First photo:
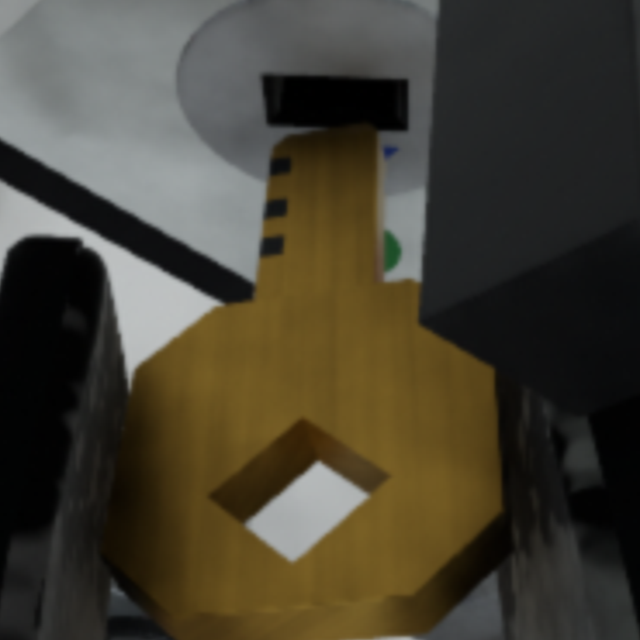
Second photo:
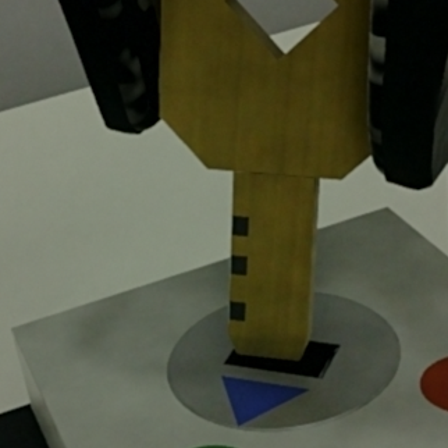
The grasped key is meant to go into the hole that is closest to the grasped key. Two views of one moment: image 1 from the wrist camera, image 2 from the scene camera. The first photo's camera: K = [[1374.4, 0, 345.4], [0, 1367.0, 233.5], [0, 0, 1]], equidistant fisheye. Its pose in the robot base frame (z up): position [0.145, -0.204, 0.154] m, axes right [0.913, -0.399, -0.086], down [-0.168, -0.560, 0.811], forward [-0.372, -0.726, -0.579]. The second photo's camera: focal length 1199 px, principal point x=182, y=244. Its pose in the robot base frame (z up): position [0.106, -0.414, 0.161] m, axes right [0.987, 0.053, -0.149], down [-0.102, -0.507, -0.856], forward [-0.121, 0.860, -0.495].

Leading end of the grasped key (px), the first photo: x=329, y=136
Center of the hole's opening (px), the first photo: x=335, y=103
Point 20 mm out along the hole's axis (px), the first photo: x=314, y=282
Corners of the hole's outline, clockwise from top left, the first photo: x=268, y=78, x=400, y=84, x=401, y=126, x=273, y=121
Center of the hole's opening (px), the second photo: x=282, y=354
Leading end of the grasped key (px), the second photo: x=268, y=355
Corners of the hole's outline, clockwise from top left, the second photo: x=247, y=335, x=334, y=347, x=318, y=375, x=229, y=362
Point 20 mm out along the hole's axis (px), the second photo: x=264, y=218
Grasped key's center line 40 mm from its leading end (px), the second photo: x=282, y=35
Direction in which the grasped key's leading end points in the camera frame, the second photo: [-0.02, 0.95, 0.32]
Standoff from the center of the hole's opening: 2 mm
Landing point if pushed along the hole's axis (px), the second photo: x=270, y=366
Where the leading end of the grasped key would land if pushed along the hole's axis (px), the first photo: x=331, y=121
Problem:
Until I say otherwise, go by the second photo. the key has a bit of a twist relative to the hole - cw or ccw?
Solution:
ccw
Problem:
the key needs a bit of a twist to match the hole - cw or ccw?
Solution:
cw
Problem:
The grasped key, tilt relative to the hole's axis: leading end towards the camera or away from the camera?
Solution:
Towards
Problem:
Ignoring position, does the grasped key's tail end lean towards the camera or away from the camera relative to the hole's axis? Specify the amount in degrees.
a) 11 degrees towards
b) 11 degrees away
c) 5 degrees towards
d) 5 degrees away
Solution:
b
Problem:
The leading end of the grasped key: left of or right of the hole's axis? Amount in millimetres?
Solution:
Left, 2 mm
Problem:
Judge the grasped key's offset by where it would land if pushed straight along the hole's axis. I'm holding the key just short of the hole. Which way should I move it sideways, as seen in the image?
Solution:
Right.
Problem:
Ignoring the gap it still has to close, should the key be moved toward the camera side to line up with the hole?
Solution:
No
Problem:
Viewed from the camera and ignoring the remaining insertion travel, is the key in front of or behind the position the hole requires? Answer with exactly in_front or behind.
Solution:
in_front
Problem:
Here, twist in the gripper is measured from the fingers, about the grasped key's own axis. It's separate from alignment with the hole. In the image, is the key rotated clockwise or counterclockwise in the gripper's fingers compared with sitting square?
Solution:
counterclockwise
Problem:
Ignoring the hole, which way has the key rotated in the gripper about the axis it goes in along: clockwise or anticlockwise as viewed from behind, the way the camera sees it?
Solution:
anticlockwise
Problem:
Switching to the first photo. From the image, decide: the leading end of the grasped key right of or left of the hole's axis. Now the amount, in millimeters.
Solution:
0 mm
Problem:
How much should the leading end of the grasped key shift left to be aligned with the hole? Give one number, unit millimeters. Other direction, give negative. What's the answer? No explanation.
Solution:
0
